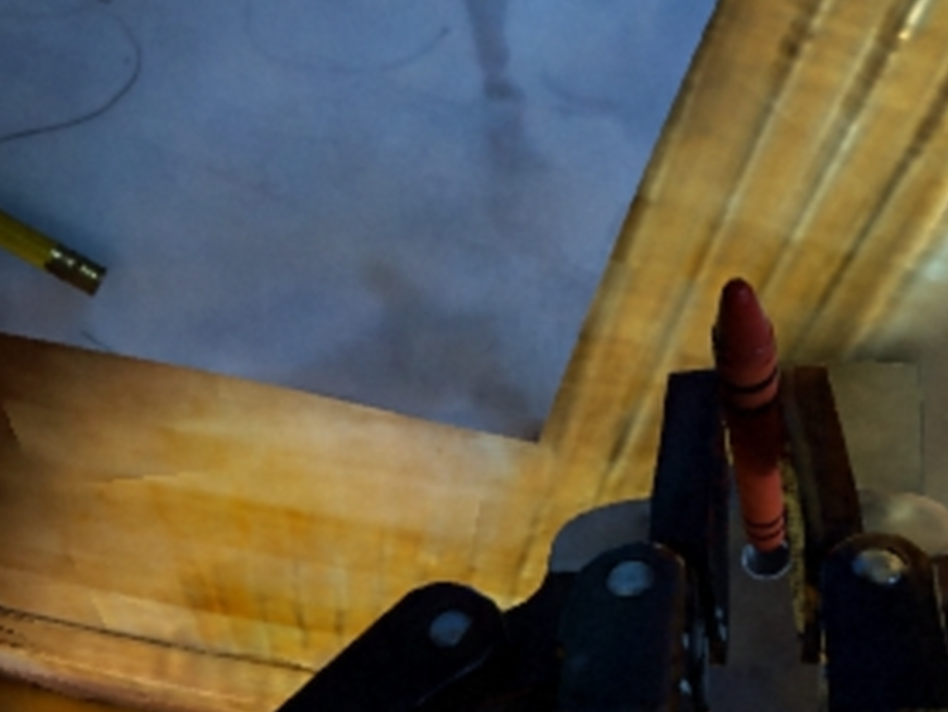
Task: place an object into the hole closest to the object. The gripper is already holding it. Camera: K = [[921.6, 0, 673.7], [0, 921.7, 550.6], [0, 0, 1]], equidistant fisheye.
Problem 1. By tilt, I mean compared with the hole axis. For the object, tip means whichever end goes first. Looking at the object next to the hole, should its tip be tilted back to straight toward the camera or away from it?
Its tip should be tilted back toward the camera.
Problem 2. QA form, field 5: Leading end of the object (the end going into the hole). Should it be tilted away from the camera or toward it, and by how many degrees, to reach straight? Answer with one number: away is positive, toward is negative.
-14.7°
